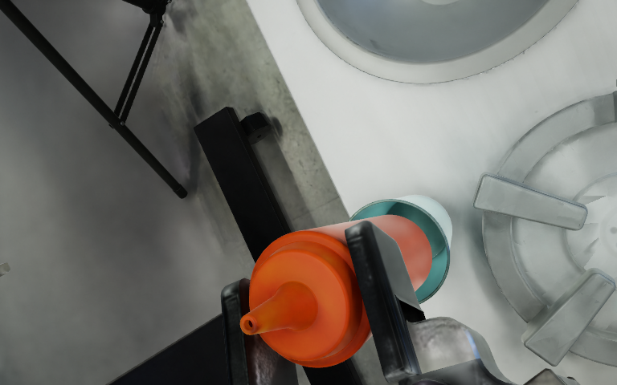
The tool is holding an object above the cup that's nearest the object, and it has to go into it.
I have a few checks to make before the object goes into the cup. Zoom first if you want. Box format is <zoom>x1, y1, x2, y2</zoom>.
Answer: <zoom>210, 65, 530, 385</zoom>
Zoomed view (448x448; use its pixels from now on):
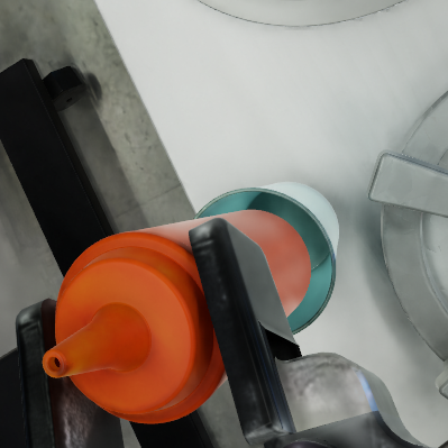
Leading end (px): (253, 266)
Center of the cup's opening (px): (255, 265)
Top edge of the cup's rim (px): (256, 191)
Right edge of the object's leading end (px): (311, 271)
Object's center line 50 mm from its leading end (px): (198, 295)
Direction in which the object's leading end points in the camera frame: [0.41, -0.01, 0.91]
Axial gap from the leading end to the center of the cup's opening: 3.1 mm
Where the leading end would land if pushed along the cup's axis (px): (255, 264)
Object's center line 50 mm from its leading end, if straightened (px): (210, 312)
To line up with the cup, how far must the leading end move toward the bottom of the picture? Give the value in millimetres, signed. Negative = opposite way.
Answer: 0.3
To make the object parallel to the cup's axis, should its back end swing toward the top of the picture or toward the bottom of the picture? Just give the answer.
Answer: Down
